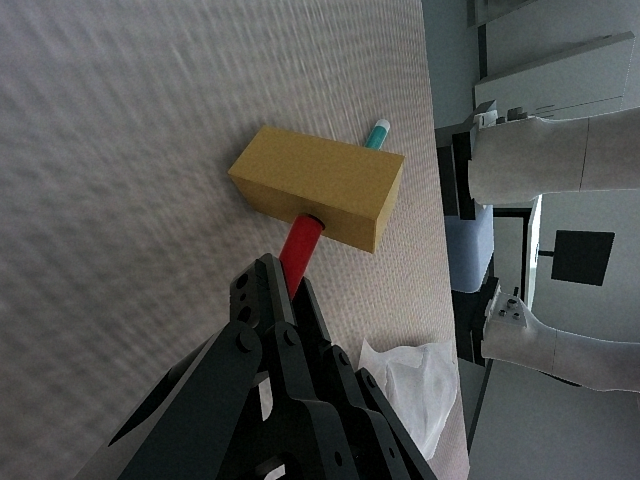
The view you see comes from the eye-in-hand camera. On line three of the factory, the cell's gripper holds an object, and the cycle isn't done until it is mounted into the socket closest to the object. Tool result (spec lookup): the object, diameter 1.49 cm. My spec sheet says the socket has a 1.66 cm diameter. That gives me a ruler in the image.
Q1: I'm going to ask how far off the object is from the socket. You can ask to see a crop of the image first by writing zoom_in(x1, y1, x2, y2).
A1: zoom_in(240, 160, 380, 300)
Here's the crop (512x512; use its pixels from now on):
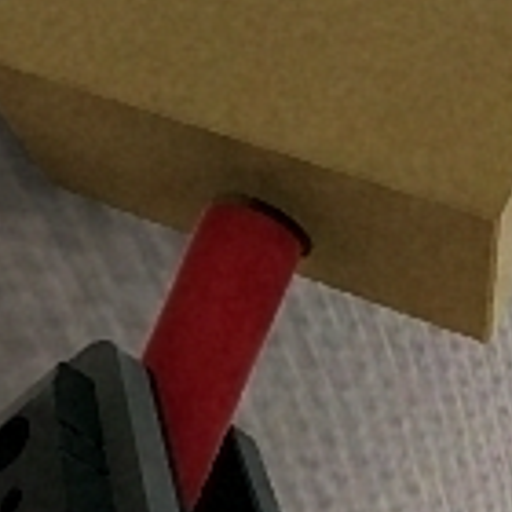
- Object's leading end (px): [251, 235]
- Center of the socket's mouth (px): [262, 226]
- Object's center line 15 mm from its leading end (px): [211, 329]
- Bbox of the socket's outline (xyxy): [212, 191, 312, 258]
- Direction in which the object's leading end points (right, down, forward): [0.34, -0.86, 0.39]
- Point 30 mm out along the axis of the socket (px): [164, 402]
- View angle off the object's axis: 64.9 degrees
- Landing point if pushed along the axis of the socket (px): [267, 205]
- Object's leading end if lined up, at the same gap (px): [246, 254]
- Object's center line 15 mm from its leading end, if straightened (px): [200, 326]
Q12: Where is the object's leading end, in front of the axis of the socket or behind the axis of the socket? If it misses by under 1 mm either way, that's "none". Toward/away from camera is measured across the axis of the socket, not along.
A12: In front
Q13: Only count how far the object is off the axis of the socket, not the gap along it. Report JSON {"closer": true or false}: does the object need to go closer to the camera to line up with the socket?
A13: {"closer": false}
